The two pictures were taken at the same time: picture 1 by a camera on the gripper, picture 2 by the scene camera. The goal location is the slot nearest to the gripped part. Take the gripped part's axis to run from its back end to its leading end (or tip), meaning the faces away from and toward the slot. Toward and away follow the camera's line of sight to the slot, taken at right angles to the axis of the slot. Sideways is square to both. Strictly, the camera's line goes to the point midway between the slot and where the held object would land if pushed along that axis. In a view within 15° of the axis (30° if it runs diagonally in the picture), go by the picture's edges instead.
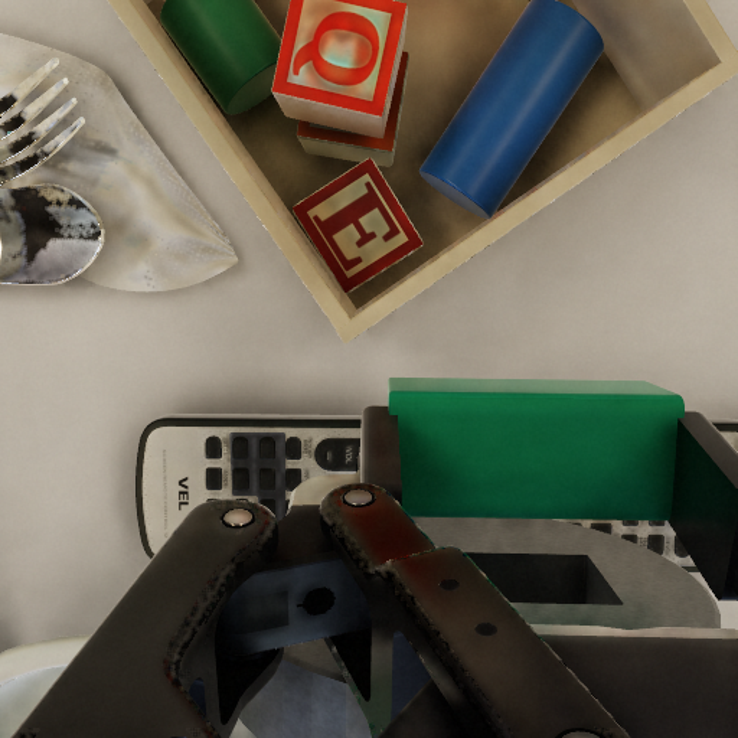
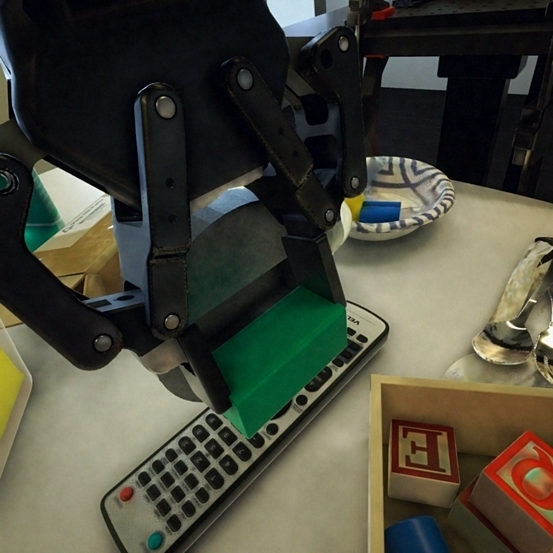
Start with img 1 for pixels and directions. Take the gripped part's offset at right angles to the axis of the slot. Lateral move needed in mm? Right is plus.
-13 mm
